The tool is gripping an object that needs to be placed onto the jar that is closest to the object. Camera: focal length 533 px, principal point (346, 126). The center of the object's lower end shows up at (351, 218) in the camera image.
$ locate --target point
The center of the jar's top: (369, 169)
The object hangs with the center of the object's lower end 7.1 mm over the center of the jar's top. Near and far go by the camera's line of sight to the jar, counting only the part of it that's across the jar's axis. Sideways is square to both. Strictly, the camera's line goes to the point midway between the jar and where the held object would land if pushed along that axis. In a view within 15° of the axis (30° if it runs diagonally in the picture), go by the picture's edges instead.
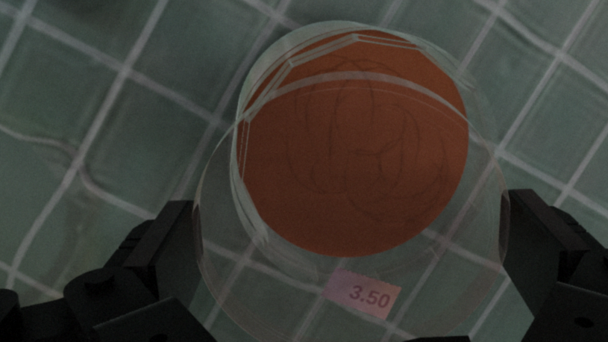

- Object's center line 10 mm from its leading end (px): (353, 236)
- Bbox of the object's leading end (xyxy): [199, 71, 499, 341]
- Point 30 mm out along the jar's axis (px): (397, 209)
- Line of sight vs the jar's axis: 22.4°
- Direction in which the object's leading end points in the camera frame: [-0.04, -0.31, 0.95]
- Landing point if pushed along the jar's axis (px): (346, 208)

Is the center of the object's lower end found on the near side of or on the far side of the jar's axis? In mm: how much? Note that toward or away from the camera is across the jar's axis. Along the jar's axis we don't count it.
Far side, 7.1 mm

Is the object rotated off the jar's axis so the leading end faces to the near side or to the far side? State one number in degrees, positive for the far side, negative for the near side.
-0.1
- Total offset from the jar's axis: 13.3 mm
